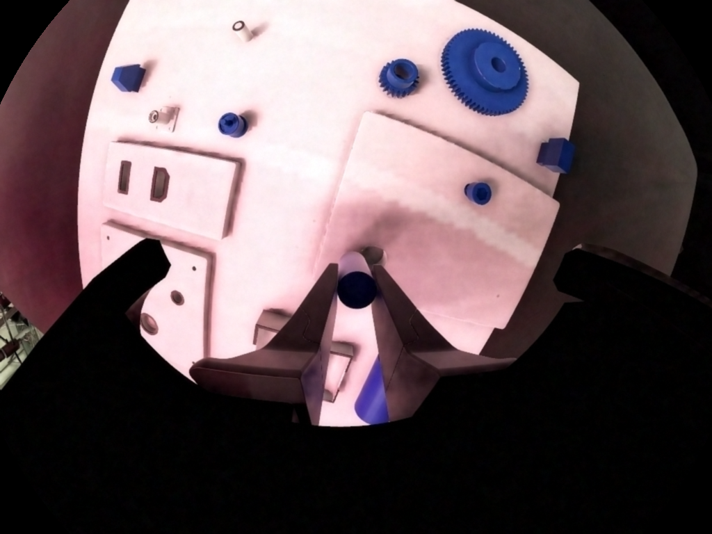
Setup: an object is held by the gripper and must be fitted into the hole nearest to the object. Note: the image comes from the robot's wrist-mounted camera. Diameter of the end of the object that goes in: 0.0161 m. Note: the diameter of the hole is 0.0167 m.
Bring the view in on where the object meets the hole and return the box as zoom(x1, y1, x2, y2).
zoom(300, 230, 410, 340)
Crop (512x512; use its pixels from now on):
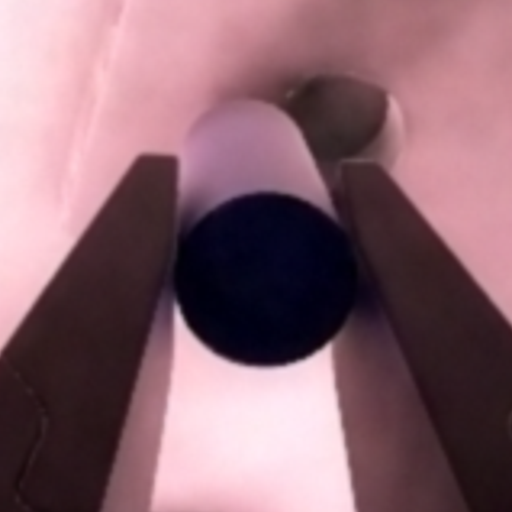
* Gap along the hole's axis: 4.8 mm

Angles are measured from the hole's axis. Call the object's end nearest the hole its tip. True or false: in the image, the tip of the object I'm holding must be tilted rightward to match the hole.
True

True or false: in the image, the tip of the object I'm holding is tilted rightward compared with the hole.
False
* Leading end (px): [243, 161]
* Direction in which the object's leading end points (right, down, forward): [-0.05, -0.21, 0.98]

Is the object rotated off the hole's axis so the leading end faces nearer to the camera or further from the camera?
Further

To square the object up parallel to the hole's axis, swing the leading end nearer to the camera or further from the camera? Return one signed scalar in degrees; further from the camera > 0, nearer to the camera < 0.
-8
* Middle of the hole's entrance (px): [338, 136]
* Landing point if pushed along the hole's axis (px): [242, 149]
